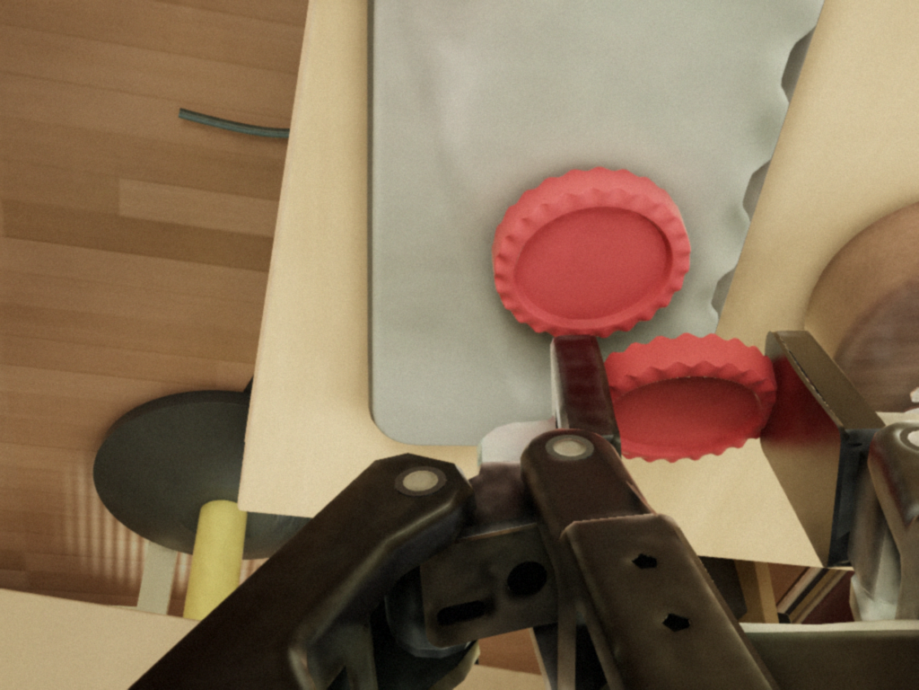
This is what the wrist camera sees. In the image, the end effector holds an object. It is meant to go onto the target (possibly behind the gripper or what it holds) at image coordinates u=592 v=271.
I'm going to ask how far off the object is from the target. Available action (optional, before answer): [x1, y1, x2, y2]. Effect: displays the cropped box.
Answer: [350, 100, 880, 630]
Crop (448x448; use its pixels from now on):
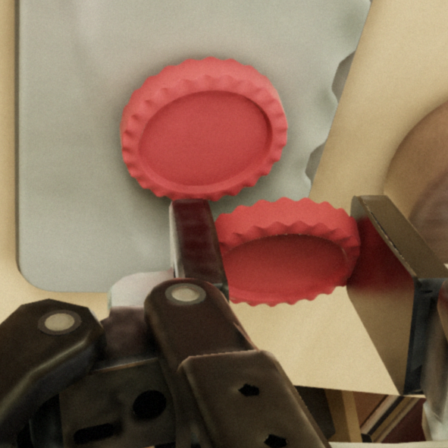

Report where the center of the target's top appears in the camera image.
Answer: (204, 145)

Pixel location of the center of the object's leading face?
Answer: (275, 241)

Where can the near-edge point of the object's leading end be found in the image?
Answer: (264, 197)

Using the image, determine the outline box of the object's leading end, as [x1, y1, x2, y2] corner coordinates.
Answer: [194, 195, 359, 281]

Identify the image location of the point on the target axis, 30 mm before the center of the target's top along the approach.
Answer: (230, 263)

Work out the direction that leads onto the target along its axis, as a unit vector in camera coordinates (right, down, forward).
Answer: [-0.05, -0.71, 0.71]

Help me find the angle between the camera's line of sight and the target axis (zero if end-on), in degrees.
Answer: 42

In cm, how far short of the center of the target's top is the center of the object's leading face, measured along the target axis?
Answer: 1.05 cm

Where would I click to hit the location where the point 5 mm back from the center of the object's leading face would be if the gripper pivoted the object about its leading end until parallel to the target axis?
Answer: (280, 260)

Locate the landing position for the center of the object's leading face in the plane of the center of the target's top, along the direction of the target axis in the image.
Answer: (265, 204)

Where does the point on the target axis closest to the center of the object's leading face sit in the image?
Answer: (213, 182)

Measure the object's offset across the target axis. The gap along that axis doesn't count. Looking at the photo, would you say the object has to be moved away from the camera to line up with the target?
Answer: No

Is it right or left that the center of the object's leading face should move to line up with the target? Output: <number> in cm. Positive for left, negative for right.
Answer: 0.87

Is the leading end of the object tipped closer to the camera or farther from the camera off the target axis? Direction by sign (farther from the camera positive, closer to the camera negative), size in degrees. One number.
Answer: -10

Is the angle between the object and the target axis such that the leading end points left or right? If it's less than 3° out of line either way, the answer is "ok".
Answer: Right

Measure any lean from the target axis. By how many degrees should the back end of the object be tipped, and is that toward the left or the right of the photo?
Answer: 6°, toward the right.
